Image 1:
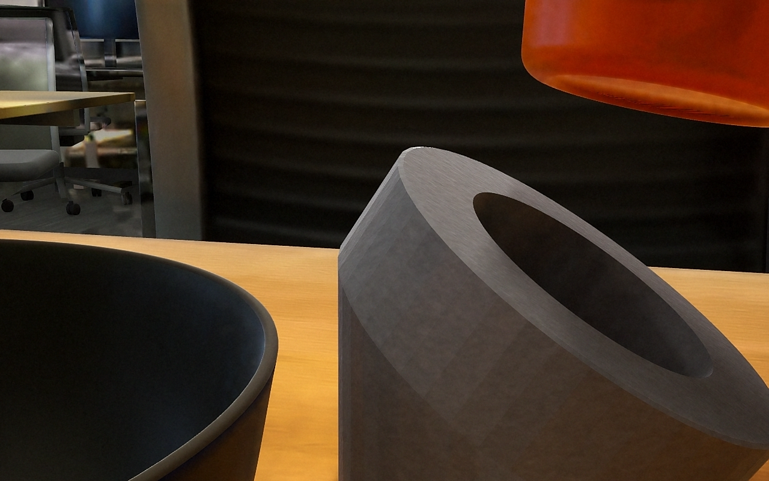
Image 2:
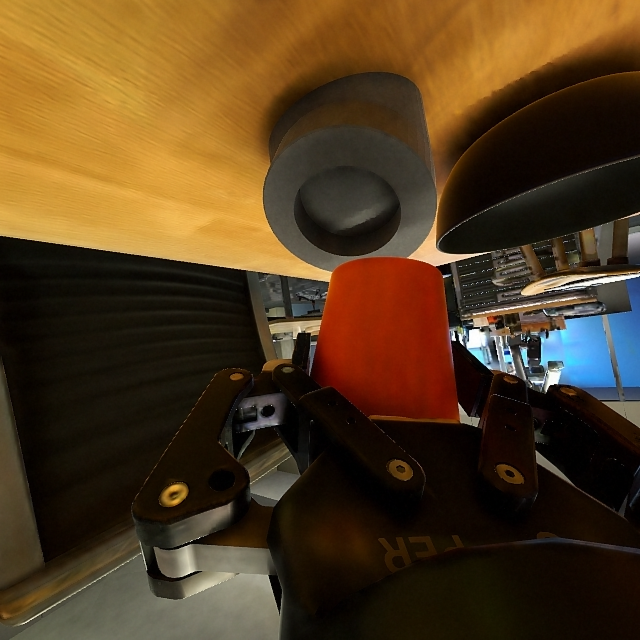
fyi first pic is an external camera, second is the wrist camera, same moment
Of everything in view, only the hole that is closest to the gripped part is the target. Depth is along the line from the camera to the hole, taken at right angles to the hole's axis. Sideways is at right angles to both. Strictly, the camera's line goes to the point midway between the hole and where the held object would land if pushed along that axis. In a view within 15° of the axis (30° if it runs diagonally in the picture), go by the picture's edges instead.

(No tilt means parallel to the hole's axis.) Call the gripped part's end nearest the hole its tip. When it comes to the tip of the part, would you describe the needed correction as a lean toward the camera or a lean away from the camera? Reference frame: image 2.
Away
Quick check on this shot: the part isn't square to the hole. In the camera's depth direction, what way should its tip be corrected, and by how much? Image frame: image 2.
Away from the camera, 25.7°
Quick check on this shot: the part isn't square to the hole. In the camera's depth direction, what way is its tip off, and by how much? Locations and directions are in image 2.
Toward the camera, 25.7°
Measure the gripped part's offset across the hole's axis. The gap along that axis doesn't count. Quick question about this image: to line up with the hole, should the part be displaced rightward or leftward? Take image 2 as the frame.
It should be displaced leftward.
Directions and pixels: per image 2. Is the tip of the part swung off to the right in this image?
No.
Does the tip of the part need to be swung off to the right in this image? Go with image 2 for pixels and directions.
Yes.
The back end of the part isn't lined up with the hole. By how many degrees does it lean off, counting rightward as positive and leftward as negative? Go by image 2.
+2.8°
